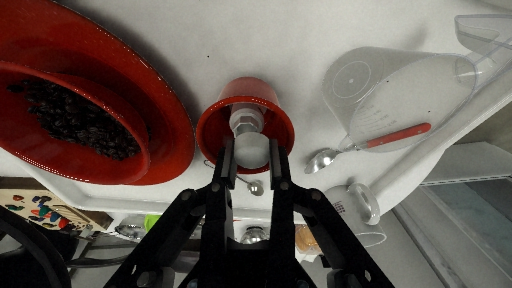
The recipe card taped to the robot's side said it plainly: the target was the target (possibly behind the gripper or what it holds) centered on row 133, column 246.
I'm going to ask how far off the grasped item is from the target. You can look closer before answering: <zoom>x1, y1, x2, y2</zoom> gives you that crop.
<zoom>200, 80, 300, 180</zoom>
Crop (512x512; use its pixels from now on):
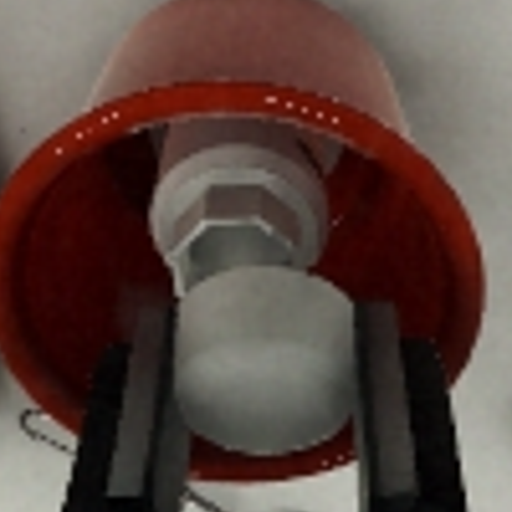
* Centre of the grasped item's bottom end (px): (266, 331)
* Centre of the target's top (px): (238, 273)
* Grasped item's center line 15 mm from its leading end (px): (264, 405)
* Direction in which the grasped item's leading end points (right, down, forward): [0.01, -0.77, 0.64]
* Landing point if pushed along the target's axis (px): (267, 267)

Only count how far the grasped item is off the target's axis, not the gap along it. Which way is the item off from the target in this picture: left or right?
right

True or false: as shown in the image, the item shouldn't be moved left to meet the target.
False

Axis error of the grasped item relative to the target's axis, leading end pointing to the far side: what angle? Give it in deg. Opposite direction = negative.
-11

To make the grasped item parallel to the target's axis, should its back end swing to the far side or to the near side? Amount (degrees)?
Near side, 11°

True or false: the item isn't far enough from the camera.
True

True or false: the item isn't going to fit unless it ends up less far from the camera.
False
